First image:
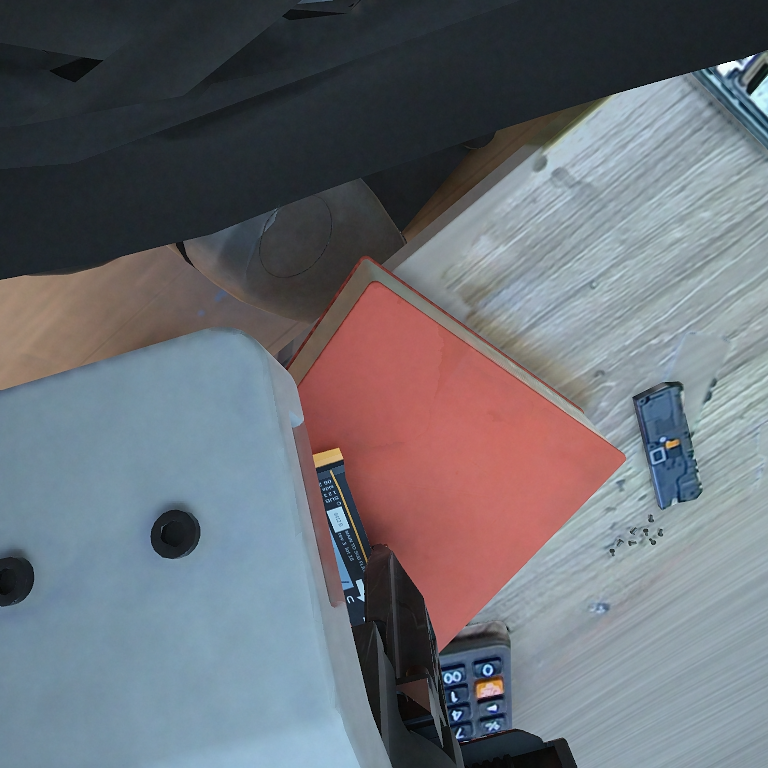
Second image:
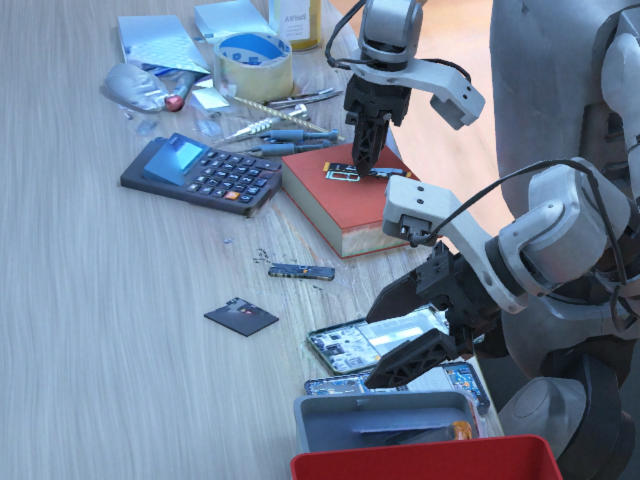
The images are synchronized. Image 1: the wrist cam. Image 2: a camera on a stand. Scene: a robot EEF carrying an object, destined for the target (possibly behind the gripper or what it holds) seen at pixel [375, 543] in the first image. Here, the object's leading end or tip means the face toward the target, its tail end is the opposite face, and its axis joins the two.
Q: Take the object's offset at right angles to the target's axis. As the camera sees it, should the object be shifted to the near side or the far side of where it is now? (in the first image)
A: the far side

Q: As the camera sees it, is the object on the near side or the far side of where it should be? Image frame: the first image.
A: the near side

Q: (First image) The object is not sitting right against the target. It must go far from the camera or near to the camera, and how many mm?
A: Far from the camera, by 0.9 mm.

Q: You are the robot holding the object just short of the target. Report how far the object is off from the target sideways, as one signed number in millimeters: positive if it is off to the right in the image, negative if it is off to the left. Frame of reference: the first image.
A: -10.2 mm

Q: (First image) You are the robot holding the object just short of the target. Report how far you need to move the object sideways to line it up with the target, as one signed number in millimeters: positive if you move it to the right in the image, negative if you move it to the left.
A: +10.2 mm

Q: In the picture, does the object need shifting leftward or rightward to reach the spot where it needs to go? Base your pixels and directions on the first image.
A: It needs shifting rightward.
